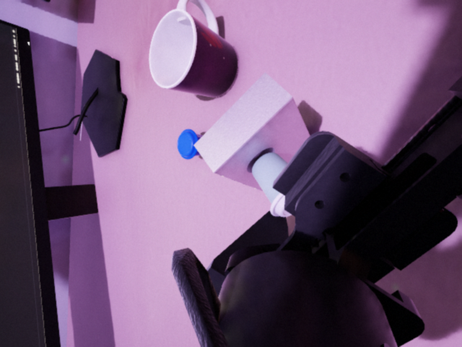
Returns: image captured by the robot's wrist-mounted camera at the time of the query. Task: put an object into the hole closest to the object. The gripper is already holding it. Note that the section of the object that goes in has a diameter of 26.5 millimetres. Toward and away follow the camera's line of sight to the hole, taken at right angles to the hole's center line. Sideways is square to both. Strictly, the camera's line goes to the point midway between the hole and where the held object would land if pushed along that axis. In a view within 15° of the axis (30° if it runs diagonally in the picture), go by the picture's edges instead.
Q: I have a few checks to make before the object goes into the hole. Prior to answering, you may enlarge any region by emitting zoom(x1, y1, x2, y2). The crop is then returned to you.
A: zoom(210, 90, 310, 190)
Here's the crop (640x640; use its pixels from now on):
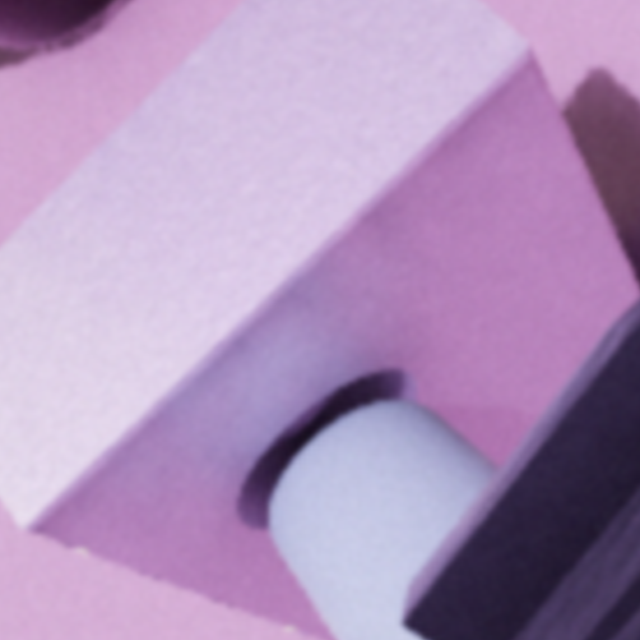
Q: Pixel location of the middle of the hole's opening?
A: (328, 451)
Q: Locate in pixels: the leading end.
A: (348, 471)
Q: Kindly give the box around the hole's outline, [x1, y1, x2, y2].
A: [237, 369, 416, 528]
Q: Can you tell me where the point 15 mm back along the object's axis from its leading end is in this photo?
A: (421, 555)
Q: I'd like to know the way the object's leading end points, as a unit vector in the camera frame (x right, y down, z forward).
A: [-0.49, -0.67, 0.56]
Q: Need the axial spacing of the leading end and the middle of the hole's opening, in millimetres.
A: 3.8 mm
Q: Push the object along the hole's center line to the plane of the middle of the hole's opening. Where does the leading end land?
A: (329, 450)
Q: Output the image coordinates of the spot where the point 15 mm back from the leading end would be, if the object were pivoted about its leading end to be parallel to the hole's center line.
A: (426, 561)
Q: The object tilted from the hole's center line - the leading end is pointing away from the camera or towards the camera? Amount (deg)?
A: away, 9°
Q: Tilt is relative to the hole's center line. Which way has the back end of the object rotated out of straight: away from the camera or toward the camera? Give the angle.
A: Toward the camera, 9°
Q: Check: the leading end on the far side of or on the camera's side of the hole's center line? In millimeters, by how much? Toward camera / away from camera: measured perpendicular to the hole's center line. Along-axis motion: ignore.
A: camera's side, 0.2 mm
